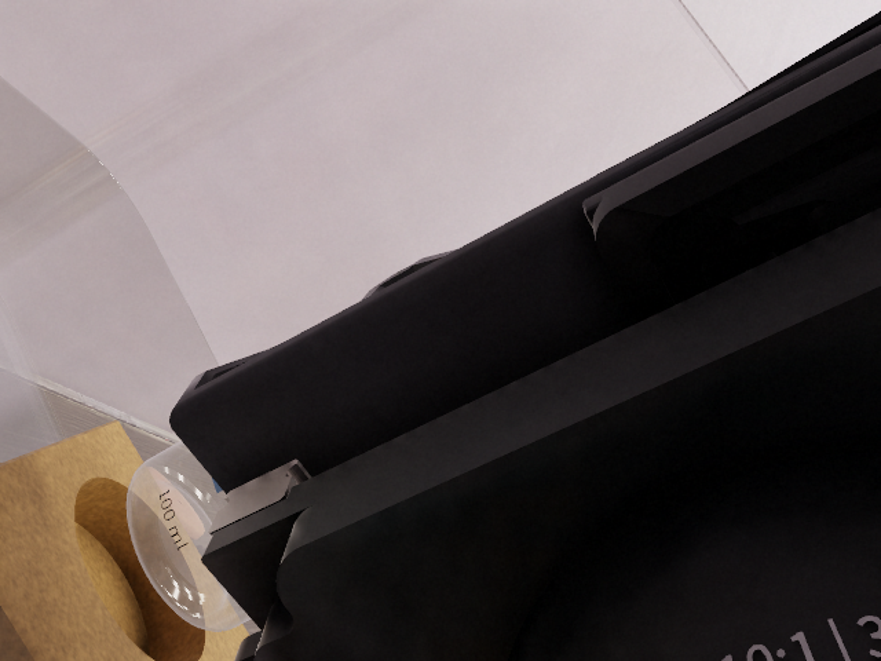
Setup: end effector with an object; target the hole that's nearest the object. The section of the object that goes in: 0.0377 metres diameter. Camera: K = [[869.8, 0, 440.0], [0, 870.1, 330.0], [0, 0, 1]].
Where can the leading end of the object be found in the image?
x=183, y=546
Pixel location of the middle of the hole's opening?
x=144, y=569
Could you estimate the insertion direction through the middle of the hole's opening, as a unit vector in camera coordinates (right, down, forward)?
[-0.86, 0.51, 0.00]
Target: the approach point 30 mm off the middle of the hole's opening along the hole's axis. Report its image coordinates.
x=271, y=494
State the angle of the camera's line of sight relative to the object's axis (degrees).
62 deg
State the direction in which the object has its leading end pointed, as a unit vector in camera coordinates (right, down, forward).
[-0.86, 0.49, 0.13]
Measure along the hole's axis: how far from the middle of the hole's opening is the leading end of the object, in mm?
10 mm
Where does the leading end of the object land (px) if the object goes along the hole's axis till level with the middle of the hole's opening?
x=141, y=572
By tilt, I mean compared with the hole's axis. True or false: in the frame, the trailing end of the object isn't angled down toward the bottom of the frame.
False
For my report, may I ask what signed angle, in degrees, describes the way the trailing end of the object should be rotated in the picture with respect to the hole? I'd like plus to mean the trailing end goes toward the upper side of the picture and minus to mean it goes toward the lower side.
+2°
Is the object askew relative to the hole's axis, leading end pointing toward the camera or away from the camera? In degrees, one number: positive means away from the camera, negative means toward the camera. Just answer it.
+8
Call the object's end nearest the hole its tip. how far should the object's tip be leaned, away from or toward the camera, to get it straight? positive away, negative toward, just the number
-8°
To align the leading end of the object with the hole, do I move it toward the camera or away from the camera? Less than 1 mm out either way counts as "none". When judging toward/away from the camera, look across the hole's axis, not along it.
Away
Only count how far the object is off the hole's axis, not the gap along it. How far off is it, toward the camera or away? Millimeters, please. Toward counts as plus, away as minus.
+2 mm
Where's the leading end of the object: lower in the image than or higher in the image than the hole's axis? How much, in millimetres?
0 mm
